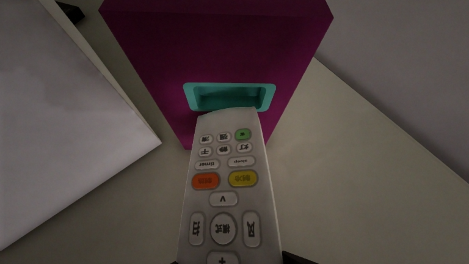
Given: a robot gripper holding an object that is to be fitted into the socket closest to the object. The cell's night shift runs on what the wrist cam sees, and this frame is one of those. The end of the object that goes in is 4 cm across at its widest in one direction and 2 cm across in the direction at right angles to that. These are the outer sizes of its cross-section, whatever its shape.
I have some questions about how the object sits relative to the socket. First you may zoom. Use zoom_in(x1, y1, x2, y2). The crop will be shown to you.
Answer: zoom_in(140, 24, 380, 264)
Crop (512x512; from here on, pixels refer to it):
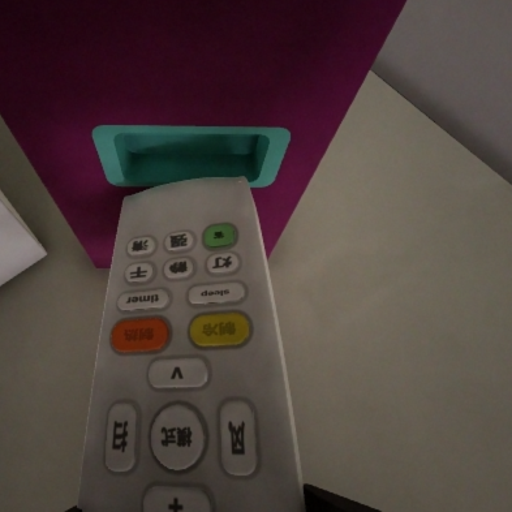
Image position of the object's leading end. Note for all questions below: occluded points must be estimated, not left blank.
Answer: (190,194)
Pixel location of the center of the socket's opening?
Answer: (192,160)
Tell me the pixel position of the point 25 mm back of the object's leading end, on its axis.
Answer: (191,269)
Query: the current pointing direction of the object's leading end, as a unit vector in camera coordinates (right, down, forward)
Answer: [-0.02, -0.90, 0.43]
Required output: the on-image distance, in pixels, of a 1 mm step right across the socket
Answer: 3.5
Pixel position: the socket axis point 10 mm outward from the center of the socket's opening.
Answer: (192,189)
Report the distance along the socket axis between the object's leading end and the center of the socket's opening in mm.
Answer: 4 mm
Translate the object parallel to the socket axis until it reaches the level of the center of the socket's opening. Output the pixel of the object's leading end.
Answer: (190,184)
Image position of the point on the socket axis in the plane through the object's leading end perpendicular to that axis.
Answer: (192,170)
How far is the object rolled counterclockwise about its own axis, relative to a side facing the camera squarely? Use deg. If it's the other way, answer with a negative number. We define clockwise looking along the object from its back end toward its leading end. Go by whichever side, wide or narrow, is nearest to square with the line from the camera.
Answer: +17
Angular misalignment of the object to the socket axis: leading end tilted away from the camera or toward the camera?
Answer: toward
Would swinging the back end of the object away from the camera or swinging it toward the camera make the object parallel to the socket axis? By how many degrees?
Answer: 2° toward
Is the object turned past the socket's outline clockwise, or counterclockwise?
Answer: counterclockwise
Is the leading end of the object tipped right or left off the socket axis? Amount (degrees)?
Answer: 0°
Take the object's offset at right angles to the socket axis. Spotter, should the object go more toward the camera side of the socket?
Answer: Yes
